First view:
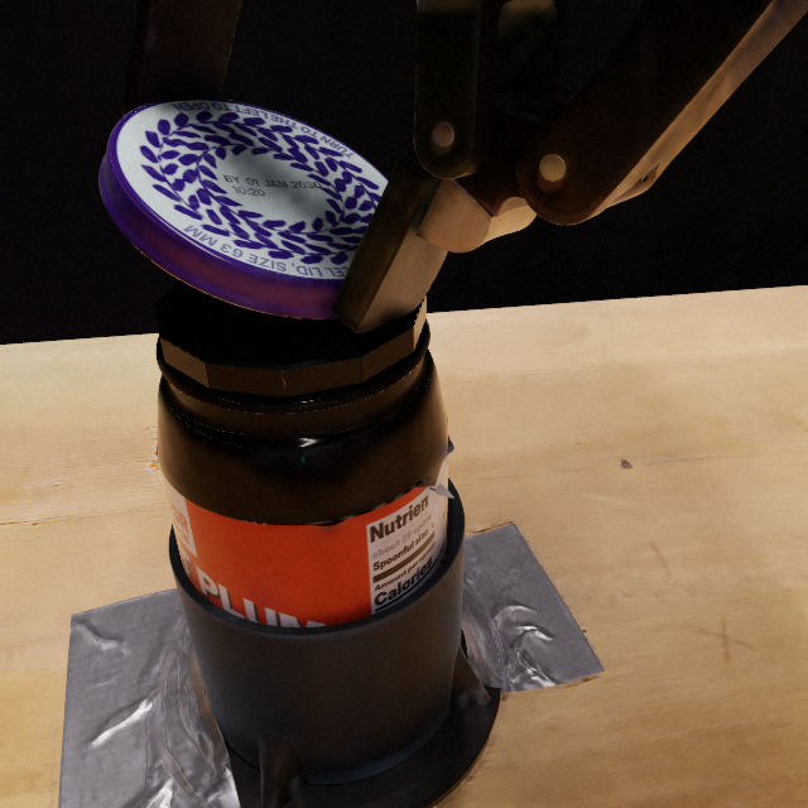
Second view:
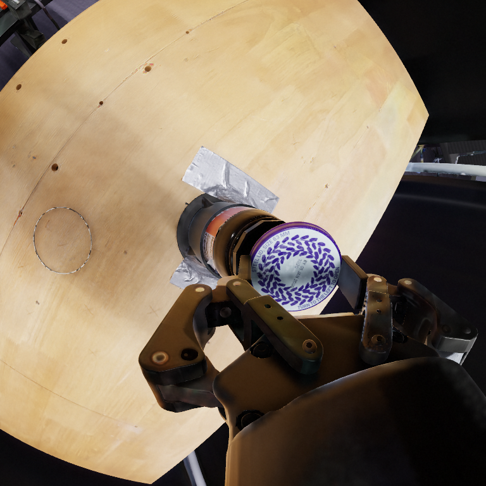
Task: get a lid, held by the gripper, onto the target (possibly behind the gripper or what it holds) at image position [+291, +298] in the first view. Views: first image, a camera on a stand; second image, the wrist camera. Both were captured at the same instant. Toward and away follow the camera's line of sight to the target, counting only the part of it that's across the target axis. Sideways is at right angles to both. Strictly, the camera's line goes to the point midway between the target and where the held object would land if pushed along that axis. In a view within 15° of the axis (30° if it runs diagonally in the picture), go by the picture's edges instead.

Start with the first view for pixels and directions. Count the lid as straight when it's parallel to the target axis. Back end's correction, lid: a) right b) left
b
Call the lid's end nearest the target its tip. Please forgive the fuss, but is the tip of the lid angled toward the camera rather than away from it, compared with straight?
No
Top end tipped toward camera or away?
toward
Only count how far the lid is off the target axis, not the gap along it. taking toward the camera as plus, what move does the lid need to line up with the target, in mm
+8.4 mm
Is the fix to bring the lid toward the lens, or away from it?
Toward the lens, 8.4 mm.
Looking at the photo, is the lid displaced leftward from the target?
Yes
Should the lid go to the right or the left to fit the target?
It should go to the right.
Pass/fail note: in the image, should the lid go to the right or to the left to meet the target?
To the right
